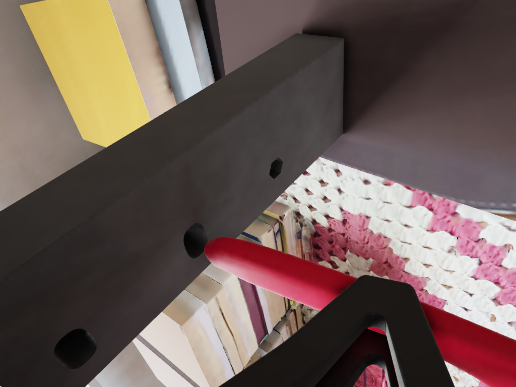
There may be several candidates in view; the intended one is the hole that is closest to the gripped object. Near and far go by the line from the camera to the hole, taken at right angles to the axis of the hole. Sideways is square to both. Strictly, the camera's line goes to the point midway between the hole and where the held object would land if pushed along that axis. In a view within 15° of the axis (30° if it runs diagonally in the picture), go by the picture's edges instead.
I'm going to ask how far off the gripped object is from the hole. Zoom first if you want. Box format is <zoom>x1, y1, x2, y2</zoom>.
<zoom>160, 187, 360, 387</zoom>
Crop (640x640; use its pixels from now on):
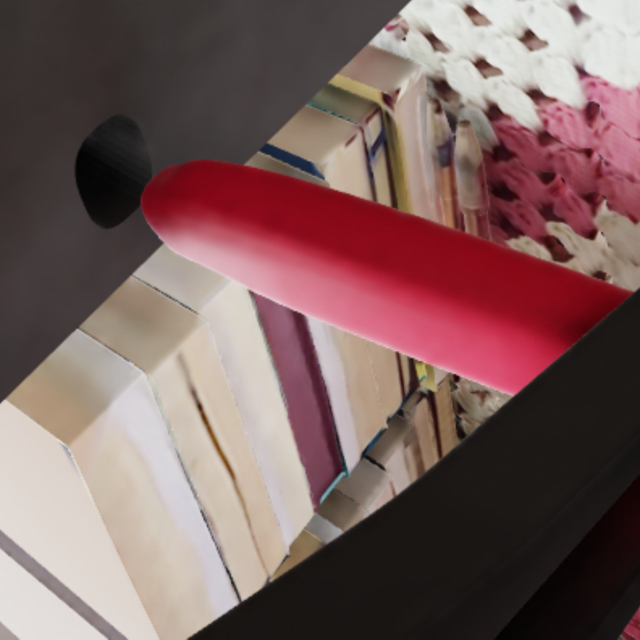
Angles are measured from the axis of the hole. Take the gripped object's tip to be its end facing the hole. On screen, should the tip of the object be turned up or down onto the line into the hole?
up
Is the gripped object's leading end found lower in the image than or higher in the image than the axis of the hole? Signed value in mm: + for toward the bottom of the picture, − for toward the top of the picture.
-0.3
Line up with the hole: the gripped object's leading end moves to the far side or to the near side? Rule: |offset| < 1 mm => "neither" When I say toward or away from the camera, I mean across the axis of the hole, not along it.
Far side
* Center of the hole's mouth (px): (114, 172)
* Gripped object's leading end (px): (153, 191)
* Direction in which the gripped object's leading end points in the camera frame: [-0.81, -0.20, 0.55]
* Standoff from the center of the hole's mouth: 9.6 mm
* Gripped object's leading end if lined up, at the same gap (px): (166, 202)
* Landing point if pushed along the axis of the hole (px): (101, 161)
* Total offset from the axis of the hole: 3.6 mm
